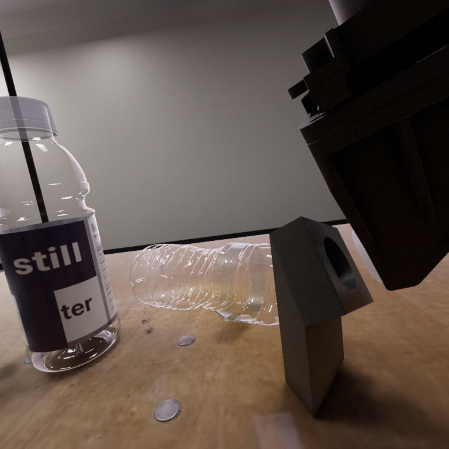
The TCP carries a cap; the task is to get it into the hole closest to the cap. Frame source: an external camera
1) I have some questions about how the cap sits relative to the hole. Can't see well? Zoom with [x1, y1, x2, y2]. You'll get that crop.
[290, 210, 410, 330]
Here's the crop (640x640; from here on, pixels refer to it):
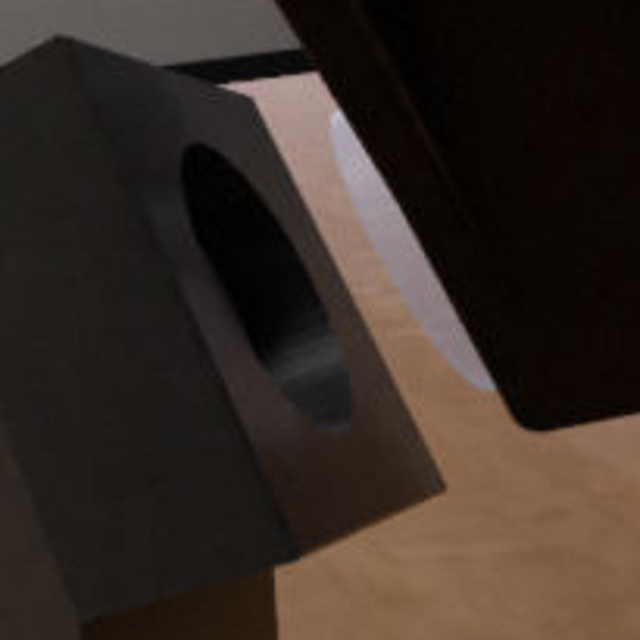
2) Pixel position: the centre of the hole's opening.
[267, 282]
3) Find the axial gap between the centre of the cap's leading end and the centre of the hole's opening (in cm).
1.28 cm
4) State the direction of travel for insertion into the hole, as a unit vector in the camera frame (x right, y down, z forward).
[-0.70, 0.46, 0.54]
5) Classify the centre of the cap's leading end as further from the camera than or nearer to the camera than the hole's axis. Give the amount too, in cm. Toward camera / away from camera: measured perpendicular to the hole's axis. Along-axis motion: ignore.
Further, 0.18 cm
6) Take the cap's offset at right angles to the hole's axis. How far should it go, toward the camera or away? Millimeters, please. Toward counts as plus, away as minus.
+1.8 mm
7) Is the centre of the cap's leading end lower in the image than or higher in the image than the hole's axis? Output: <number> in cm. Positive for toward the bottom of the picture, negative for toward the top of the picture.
0.19
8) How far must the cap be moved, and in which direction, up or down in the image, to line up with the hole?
1.9 mm up
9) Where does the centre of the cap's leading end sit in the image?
[413, 246]
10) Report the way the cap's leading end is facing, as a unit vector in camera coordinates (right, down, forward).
[-0.70, 0.46, 0.55]
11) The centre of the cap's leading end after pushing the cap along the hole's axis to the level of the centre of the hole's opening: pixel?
[281, 298]
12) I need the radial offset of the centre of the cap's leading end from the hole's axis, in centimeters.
0.26 cm
